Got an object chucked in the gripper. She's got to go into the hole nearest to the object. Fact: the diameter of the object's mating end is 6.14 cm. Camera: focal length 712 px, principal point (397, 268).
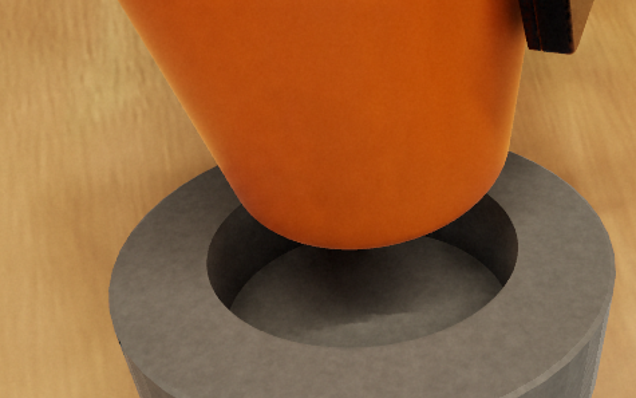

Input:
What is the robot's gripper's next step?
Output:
Tilt the object's back end 6 degrees to the right and 10 degrees away from the viewer, pivoting on its leading end. Move the object 3 mm to the left and 7 mm toward the viewer. Then push it straight in.
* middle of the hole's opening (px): (362, 239)
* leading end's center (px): (371, 158)
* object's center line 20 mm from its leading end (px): (355, 76)
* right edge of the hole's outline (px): (514, 228)
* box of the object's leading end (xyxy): [243, 82, 502, 255]
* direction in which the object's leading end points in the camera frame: [0.12, 0.66, 0.74]
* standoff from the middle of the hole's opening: 15 mm
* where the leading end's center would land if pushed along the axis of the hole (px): (375, 220)
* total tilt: 12 degrees
